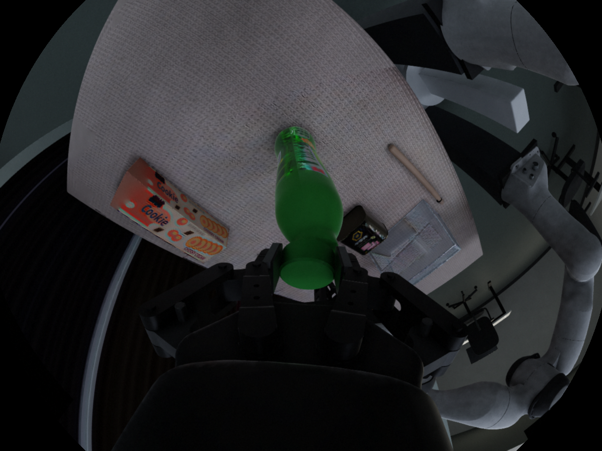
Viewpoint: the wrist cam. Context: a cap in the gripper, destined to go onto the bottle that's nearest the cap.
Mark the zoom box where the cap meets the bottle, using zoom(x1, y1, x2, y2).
zoom(270, 220, 370, 320)
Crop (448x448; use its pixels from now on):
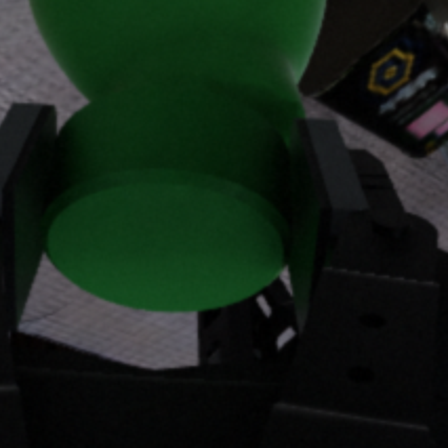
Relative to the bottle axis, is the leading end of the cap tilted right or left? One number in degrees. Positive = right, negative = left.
10
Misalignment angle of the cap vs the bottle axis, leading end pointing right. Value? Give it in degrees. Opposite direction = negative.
10
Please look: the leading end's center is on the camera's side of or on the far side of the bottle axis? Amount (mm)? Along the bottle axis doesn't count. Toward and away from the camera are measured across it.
Camera's side, 5.2 mm
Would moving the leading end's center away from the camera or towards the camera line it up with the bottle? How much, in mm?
Away, 5.2 mm
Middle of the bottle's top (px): (215, 152)
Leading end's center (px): (171, 167)
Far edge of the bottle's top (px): (224, 207)
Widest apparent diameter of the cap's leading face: 237 px
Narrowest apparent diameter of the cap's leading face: 147 px
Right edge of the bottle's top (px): (308, 134)
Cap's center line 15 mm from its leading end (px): (165, 241)
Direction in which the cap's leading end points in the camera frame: [0.08, -0.69, 0.72]
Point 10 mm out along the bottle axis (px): (225, 196)
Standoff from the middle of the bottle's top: 5.6 mm
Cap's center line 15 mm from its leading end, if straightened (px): (182, 239)
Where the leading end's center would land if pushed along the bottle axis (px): (166, 142)
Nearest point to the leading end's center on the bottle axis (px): (221, 176)
